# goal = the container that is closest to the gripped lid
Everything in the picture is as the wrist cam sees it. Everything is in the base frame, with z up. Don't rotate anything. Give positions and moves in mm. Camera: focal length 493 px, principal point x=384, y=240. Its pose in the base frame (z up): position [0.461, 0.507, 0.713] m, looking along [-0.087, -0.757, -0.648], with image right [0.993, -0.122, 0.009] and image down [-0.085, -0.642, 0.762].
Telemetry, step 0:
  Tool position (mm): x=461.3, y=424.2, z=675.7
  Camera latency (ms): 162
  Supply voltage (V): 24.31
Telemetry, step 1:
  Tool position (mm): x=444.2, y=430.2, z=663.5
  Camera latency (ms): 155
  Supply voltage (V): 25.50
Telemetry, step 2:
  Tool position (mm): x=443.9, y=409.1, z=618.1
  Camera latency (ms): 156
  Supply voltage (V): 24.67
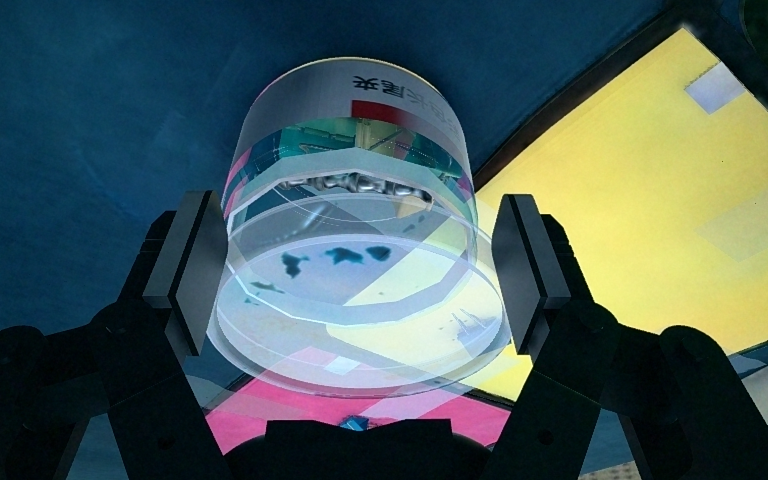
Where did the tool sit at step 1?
x=444.2, y=430.2, z=663.5
